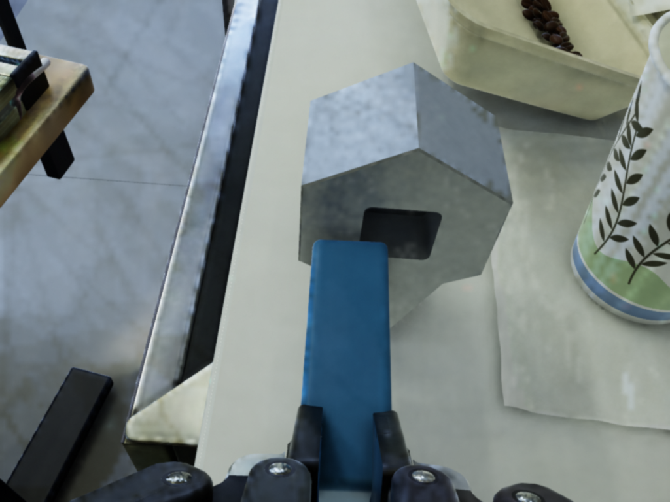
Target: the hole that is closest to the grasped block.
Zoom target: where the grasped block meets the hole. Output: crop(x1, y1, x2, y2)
crop(180, 132, 550, 502)
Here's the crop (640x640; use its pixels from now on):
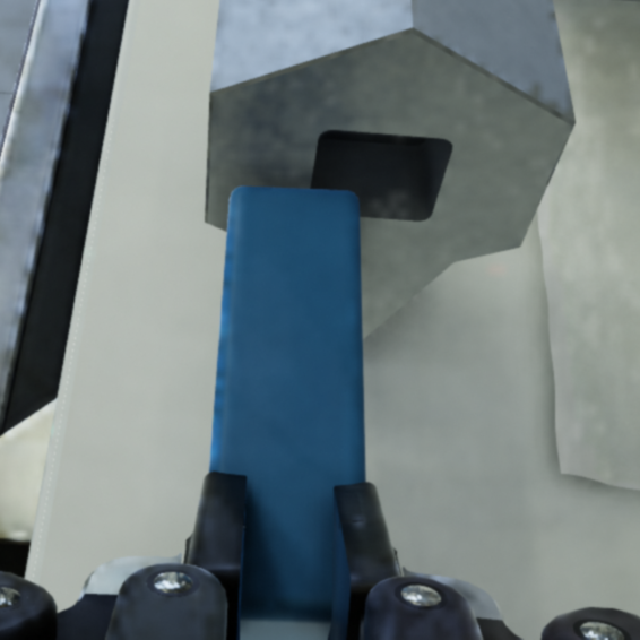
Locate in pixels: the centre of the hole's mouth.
(377, 177)
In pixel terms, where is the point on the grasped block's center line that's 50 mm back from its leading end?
(286, 465)
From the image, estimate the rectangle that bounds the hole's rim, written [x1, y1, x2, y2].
[306, 128, 455, 222]
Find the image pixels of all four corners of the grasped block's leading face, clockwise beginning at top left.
(231, 180), (359, 185), (348, 259), (232, 255)
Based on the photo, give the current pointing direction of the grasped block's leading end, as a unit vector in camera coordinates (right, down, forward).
[0.04, -0.78, 0.62]
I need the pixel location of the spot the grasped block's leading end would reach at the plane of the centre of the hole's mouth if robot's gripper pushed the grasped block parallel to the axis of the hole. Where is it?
(293, 189)
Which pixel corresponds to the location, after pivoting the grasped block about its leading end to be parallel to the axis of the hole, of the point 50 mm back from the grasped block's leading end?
(283, 464)
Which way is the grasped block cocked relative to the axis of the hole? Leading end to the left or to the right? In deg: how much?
0°
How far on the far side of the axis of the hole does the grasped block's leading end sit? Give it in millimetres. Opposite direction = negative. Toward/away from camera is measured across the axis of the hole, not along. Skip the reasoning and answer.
3.6
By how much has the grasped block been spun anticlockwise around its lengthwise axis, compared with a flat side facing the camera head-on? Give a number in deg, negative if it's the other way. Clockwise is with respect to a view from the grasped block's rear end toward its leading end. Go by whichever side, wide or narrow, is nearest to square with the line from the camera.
-1
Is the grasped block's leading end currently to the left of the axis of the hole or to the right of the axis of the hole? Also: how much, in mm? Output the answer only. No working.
left, 16.3 mm
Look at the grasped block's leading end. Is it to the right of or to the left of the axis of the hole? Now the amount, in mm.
left, 16.3 mm
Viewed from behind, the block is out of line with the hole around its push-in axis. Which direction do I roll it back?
Clockwise
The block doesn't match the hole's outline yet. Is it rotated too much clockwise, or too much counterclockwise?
It's rotated too much counterclockwise.
